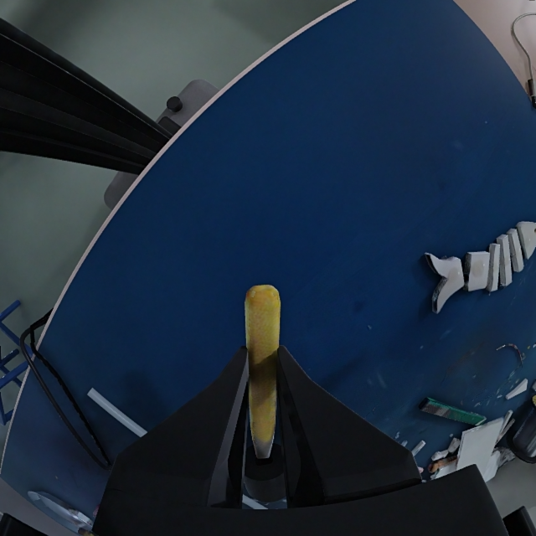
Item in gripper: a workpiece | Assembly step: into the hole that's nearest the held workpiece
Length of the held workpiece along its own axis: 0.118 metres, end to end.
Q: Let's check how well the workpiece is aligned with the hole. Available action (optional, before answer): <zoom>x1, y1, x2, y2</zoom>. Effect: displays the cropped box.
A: <zoom>220, 400, 320, 500</zoom>
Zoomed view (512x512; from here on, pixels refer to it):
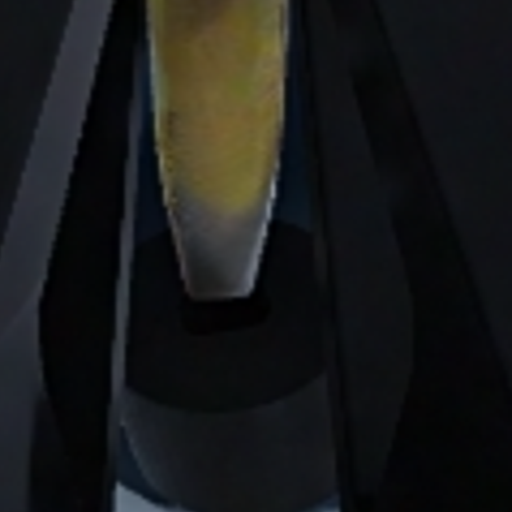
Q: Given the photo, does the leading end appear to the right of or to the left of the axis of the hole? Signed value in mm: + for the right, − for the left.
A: 0.2
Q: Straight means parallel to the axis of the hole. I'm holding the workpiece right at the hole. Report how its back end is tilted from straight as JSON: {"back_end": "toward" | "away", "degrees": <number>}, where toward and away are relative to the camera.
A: {"back_end": "toward", "degrees": 9.8}
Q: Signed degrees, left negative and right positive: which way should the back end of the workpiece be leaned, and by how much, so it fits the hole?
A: -5.7°
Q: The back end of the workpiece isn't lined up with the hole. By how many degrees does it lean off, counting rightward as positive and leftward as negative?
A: +5.7°
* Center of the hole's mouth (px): (223, 308)
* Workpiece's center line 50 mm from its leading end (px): (217, 47)
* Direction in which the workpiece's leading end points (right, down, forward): [-0.01, 0.93, 0.37]
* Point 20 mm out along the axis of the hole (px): (201, 213)
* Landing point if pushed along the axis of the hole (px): (225, 311)
